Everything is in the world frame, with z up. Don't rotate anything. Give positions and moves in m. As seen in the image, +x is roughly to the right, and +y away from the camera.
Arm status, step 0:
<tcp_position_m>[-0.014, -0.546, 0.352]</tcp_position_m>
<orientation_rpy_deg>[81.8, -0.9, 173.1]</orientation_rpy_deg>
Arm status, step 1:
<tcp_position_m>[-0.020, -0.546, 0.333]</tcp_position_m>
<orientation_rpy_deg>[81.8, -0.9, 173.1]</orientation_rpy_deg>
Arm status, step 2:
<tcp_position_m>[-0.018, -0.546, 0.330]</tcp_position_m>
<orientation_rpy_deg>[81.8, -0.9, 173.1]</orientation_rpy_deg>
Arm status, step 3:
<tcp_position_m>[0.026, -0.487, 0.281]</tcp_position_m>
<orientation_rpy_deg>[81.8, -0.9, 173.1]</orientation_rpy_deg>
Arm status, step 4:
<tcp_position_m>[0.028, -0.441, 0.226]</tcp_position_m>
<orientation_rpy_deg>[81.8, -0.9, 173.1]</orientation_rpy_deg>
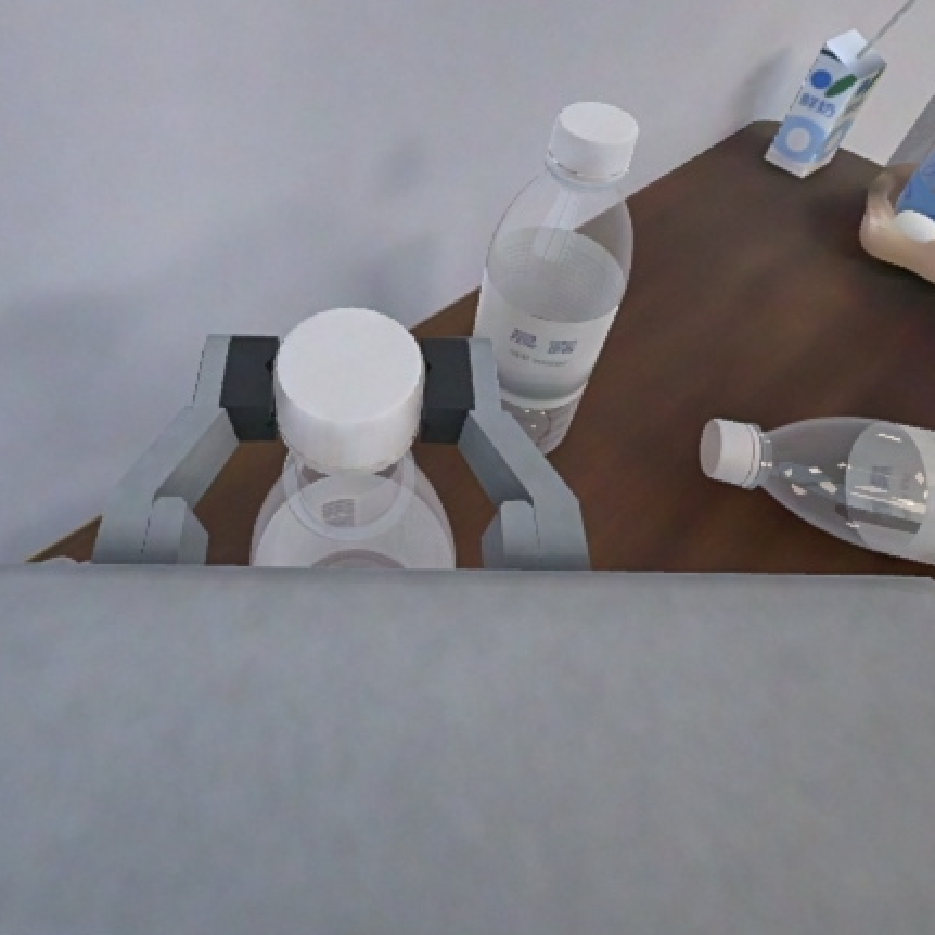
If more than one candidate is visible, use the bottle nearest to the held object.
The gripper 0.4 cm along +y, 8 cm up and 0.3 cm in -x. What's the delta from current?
[-0.003, 0.004, 0.080]
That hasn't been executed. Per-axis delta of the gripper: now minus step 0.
[0.042, 0.105, -0.126]
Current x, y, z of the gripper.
[0.028, -0.441, 0.226]
